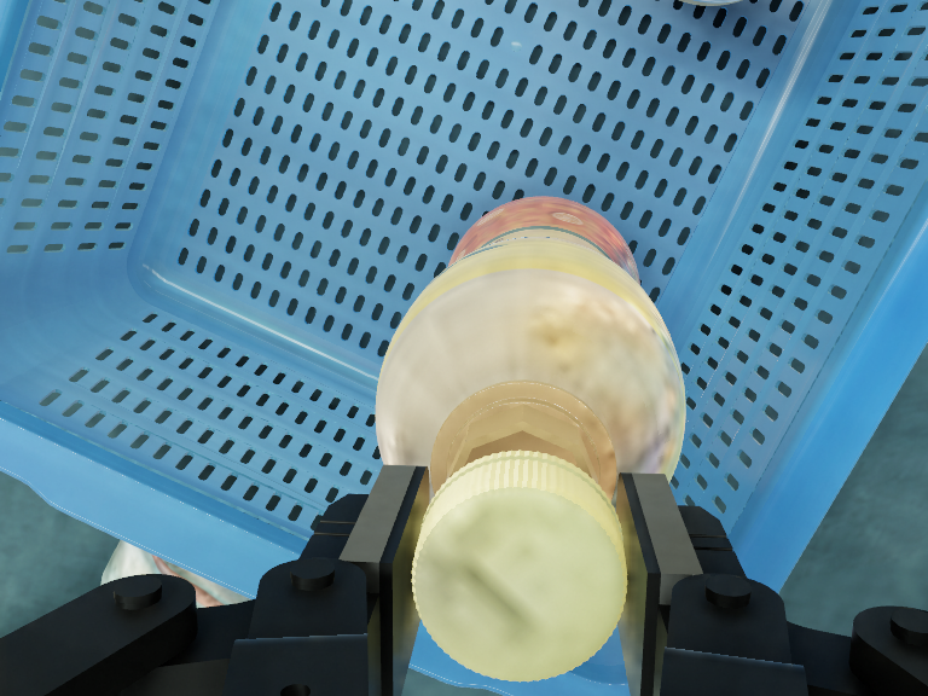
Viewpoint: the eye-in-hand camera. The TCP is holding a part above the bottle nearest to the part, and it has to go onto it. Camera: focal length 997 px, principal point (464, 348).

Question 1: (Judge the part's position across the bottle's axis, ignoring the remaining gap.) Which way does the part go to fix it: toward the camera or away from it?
Toward the camera, 4 mm.
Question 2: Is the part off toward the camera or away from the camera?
away from the camera
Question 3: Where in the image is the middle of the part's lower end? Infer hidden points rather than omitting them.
(520, 547)
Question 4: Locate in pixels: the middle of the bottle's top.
(520, 497)
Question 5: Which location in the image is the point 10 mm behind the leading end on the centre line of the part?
(520, 575)
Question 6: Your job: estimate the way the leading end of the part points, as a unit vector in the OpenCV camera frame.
[0.07, -0.20, 0.98]
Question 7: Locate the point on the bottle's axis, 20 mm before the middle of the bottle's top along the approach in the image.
(517, 549)
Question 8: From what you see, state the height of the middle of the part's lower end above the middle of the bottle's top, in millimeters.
10
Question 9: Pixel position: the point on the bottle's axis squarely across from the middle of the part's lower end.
(518, 522)
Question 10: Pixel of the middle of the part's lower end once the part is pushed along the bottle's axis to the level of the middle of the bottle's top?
(522, 520)
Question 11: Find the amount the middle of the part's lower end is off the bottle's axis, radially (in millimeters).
4
